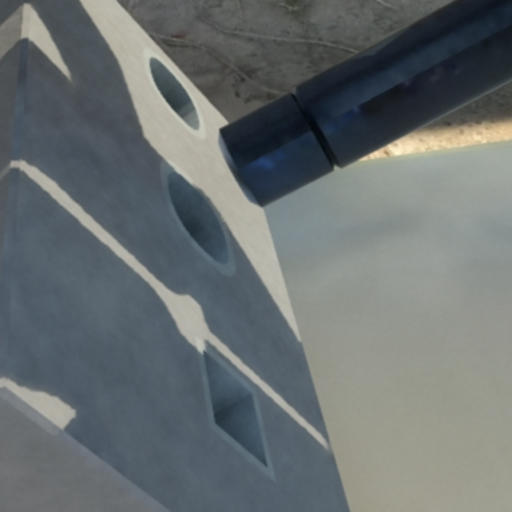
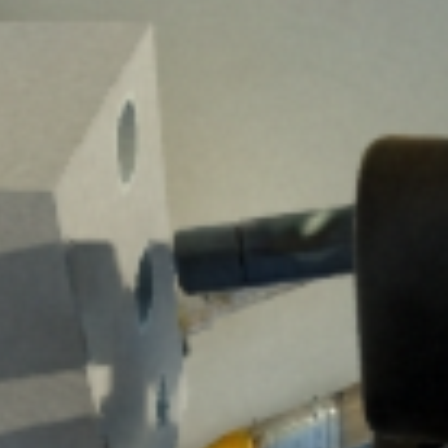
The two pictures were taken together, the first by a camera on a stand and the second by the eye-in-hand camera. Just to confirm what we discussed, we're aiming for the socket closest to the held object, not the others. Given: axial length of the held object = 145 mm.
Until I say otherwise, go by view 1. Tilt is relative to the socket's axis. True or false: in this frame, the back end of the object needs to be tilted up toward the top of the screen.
True
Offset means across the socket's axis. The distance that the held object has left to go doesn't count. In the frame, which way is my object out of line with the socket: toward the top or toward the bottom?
top
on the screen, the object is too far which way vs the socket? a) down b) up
b
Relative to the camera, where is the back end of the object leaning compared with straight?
Away from the camera
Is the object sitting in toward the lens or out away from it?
out
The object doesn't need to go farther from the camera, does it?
No, it doesn't.
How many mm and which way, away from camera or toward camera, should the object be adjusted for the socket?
4.3 mm toward the camera.
